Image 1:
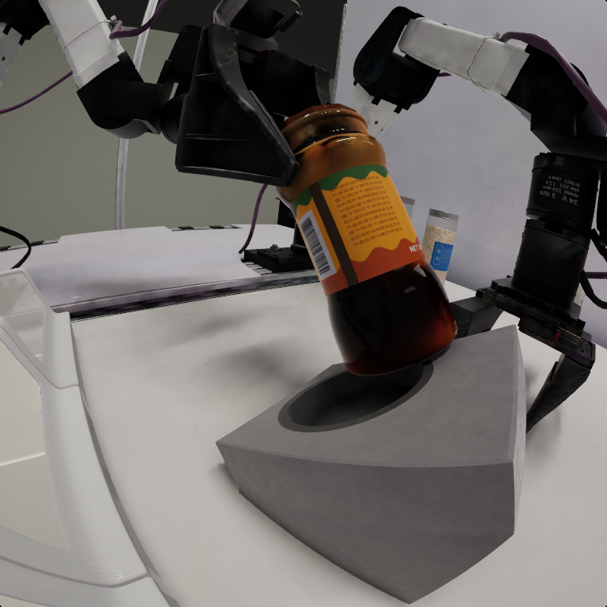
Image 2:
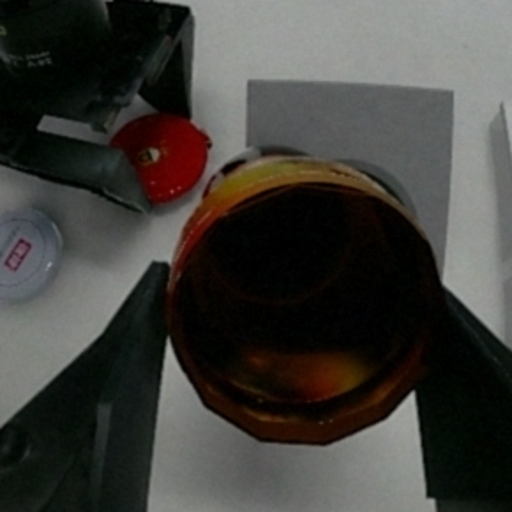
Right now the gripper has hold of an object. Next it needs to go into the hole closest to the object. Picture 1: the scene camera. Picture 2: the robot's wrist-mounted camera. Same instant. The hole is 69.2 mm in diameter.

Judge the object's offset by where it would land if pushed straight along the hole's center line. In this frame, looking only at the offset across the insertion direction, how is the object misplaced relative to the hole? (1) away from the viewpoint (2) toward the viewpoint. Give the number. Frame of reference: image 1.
1
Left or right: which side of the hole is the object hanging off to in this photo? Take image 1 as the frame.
right
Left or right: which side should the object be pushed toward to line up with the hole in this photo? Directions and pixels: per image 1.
left
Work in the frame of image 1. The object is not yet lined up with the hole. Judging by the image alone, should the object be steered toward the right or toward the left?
Toward the left
